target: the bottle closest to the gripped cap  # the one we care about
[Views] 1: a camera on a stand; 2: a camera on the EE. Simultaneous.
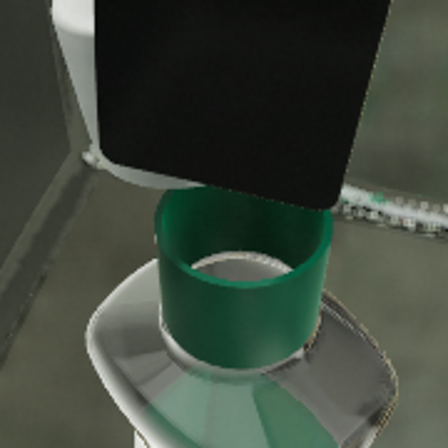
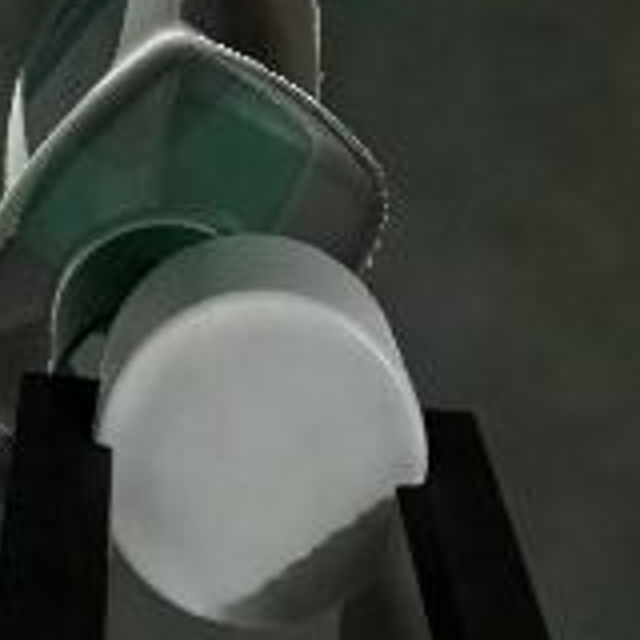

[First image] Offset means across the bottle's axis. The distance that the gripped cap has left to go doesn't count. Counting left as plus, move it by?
-5.5 mm

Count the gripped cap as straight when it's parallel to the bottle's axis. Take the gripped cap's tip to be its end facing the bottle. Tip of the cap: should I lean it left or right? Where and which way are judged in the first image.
Left.

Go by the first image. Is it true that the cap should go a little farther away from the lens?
No

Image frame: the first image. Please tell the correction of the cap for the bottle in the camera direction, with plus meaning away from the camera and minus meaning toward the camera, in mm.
-7.4 mm
